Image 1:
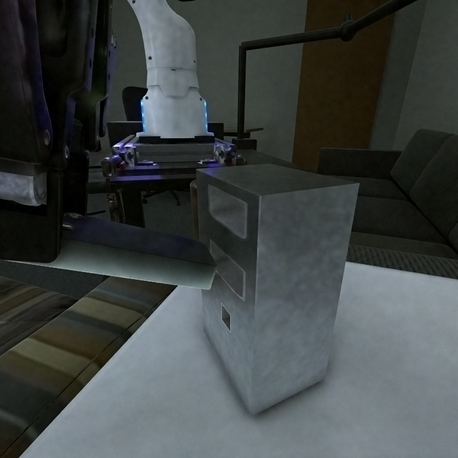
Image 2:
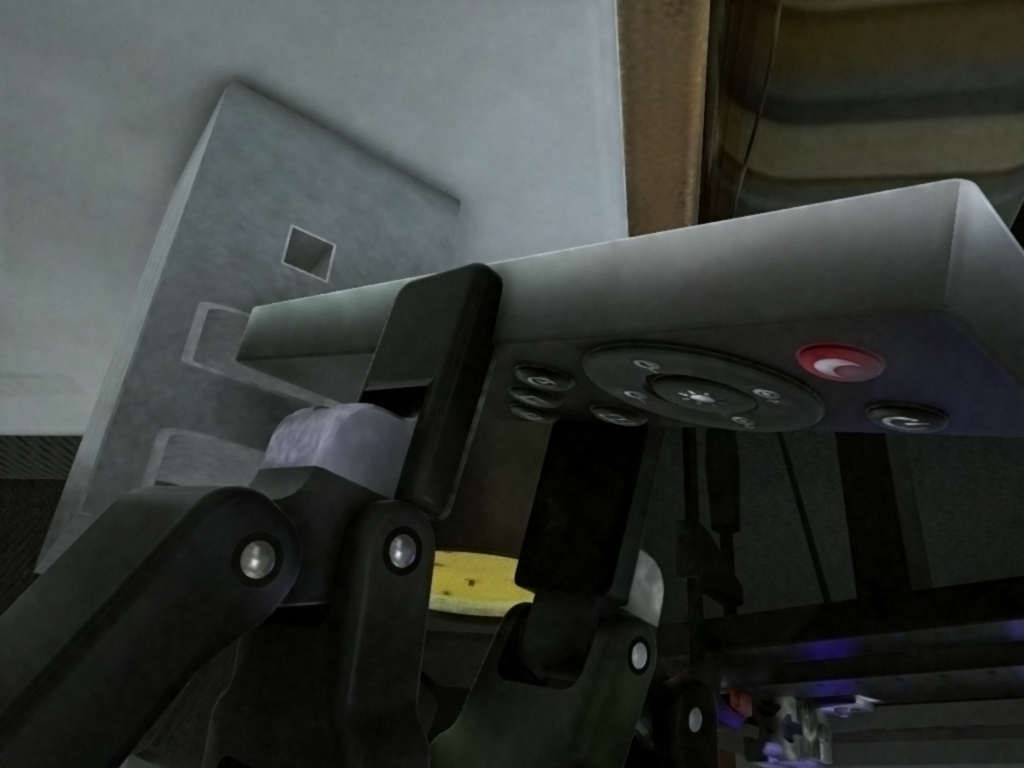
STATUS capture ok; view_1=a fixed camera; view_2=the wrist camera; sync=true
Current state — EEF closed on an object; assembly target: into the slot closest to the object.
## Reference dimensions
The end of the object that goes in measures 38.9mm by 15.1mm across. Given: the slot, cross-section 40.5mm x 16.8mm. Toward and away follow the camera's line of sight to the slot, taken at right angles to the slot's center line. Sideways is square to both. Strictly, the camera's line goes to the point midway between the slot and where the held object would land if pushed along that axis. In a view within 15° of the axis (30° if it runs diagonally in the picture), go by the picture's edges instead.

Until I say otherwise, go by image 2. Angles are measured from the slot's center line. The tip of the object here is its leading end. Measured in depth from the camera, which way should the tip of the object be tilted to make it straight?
Toward the camera

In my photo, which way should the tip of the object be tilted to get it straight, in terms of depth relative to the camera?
Toward the camera

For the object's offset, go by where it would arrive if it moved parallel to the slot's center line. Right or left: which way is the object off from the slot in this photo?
It's off to the right.

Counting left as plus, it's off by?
-6 mm

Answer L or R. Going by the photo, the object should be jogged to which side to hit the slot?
L

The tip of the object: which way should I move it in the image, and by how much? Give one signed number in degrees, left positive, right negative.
-18°

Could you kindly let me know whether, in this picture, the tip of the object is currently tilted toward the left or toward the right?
The tip is tilted toward the left.

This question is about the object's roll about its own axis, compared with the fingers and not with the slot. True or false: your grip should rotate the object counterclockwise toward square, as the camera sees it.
False

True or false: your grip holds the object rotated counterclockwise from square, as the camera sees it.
True

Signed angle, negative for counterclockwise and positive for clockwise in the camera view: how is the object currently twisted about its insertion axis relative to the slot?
-2°
